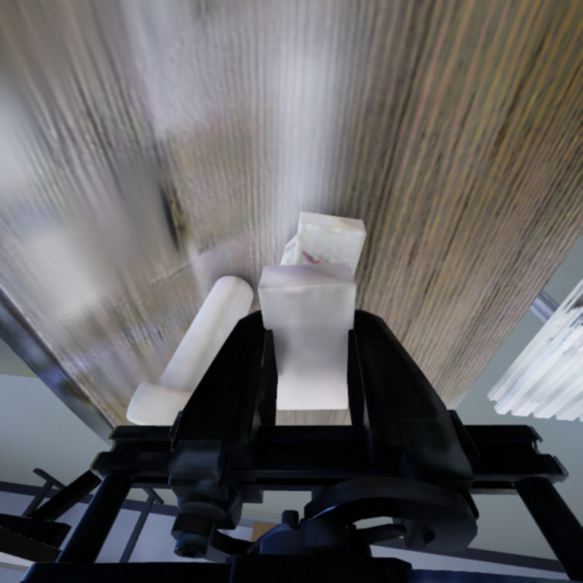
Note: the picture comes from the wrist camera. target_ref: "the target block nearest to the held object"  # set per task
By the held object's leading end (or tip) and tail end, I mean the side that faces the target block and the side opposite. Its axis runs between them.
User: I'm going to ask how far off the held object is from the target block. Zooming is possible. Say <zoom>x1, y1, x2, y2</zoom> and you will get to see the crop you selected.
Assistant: <zoom>220, 160, 460, 400</zoom>
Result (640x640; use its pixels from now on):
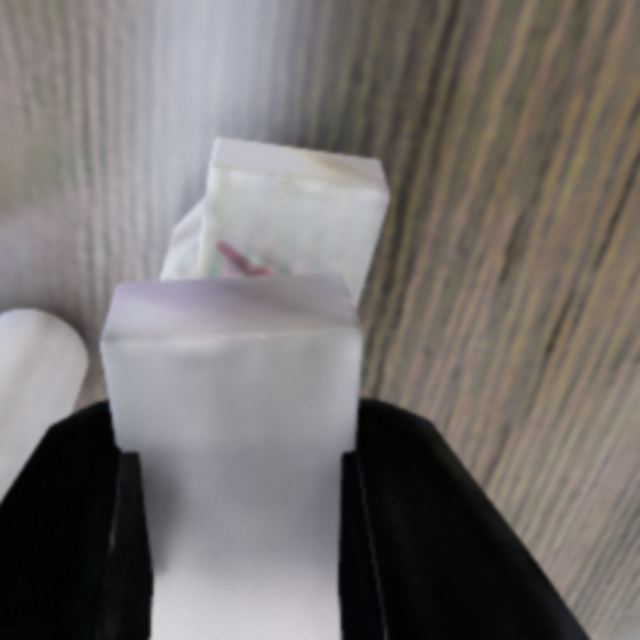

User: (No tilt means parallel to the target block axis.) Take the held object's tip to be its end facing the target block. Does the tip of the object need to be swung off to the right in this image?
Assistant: Yes.

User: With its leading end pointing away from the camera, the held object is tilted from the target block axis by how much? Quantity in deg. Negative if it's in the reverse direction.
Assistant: 5

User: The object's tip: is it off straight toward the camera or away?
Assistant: Away, by 5°.

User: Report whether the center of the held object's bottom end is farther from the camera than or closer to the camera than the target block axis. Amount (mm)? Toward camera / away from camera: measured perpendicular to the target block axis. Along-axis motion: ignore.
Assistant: 1.8 mm farther

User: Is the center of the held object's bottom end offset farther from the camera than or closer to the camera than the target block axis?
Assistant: farther

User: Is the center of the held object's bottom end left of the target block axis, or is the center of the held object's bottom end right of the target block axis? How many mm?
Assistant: 4.3 mm left

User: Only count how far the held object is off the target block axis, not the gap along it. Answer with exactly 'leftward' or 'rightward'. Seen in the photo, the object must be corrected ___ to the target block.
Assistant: rightward

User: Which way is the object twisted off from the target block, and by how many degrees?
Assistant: Counterclockwise, 11°

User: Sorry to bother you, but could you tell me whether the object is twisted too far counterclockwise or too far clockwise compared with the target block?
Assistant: Counterclockwise
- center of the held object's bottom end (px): (236, 453)
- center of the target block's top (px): (268, 334)
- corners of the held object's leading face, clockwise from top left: (116, 280), (343, 269), (327, 584), (159, 587)
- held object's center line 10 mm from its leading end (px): (238, 501)
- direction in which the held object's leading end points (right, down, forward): [0.04, -0.52, 0.85]
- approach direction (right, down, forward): [0.10, -0.59, 0.80]
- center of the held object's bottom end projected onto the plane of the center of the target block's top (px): (244, 341)
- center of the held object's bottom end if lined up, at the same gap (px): (266, 446)
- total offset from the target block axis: 4.7 mm
